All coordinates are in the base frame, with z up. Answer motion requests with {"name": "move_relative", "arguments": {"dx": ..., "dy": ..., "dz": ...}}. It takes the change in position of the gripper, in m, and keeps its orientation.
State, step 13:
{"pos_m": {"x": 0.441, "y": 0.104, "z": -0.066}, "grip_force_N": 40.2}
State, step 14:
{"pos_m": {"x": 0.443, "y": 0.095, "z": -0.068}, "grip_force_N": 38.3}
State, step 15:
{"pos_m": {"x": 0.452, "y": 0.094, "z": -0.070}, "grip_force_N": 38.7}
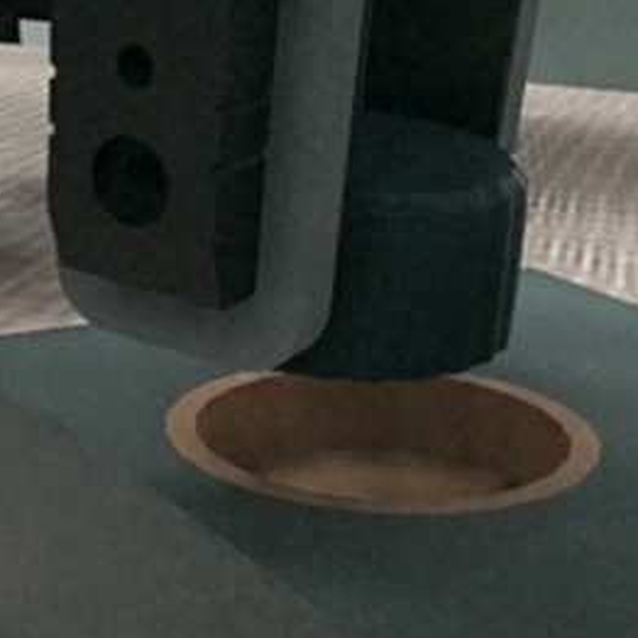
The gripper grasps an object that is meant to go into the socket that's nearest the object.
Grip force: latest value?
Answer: 38.7 N

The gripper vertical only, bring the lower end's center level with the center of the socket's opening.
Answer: {"name": "move_relative", "arguments": {"dx": 0.000, "dy": 0.000, "dz": -0.012}}
